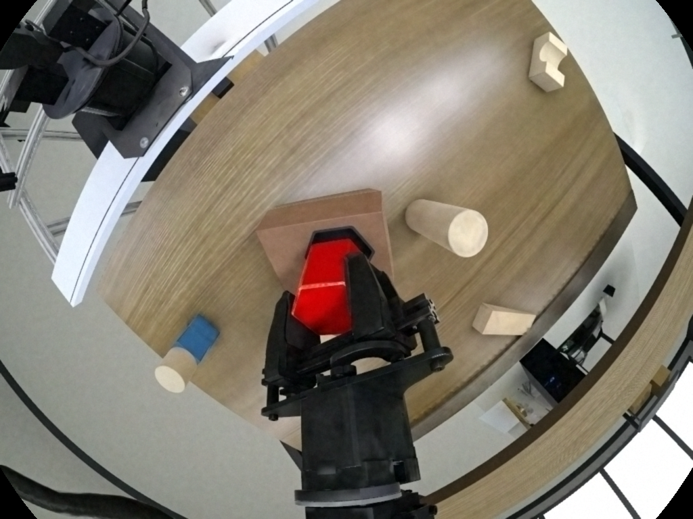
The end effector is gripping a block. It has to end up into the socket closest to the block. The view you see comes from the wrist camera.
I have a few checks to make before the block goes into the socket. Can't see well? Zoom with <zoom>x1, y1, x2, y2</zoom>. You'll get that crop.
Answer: <zoom>300, 200, 470, 370</zoom>
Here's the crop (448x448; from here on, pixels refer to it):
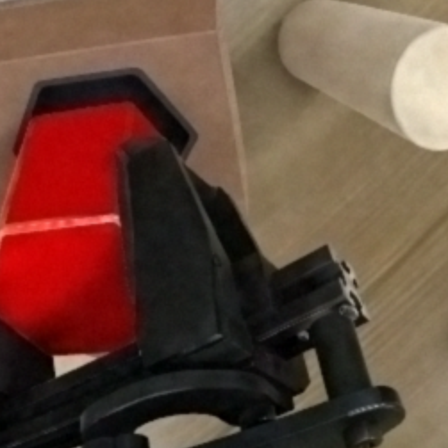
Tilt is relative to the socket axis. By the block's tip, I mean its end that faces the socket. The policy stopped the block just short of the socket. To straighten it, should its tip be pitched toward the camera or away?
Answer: Its tip should be pitched toward the camera.
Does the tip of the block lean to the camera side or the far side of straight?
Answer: It leans to the far side, by 5°.
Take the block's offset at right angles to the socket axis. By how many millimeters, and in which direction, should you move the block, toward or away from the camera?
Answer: 2.3 mm away from the camera
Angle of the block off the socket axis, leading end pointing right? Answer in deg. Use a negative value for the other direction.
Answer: -1
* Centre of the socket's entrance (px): [103, 143]
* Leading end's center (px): [97, 173]
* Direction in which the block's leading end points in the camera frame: [0.07, -0.57, 0.82]
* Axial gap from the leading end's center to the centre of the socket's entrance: 14.2 mm
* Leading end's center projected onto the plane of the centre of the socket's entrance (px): [104, 136]
